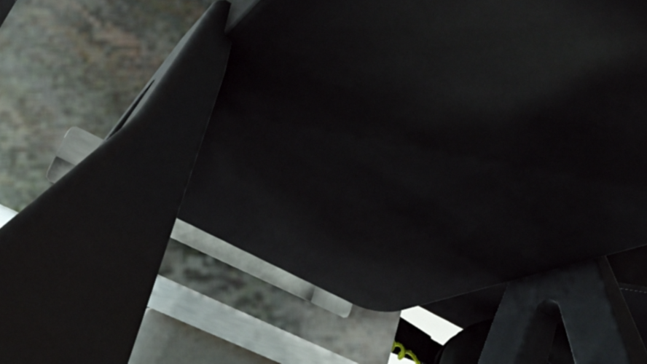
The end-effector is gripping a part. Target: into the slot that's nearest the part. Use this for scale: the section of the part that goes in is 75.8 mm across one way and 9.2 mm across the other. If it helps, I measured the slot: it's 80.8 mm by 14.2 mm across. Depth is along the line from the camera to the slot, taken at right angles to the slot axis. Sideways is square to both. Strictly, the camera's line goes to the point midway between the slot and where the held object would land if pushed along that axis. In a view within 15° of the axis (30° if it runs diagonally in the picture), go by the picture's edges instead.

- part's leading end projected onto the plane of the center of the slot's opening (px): (229,244)
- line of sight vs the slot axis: 24°
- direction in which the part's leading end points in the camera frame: [-0.52, 0.33, 0.79]
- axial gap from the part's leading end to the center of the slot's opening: 13 mm
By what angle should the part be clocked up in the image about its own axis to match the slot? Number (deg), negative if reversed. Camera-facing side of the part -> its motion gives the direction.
0
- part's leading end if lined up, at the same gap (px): (237,216)
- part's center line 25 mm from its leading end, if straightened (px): (299,212)
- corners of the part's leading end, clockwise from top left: (120,148), (373,277), (365,312), (104,185)
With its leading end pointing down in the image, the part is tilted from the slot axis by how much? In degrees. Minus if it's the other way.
+1
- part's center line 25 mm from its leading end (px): (307,204)
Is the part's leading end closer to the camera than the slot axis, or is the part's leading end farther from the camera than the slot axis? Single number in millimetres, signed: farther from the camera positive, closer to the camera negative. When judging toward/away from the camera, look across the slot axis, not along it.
+1
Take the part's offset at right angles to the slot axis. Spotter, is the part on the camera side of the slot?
No
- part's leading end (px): (250,235)
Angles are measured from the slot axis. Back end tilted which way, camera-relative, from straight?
Away from the camera.
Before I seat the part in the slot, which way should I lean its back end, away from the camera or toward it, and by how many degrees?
Toward the camera, by 6 degrees.
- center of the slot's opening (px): (216,226)
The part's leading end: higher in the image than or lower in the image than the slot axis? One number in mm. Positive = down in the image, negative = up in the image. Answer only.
+5
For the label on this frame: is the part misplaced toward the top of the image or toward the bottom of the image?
Bottom
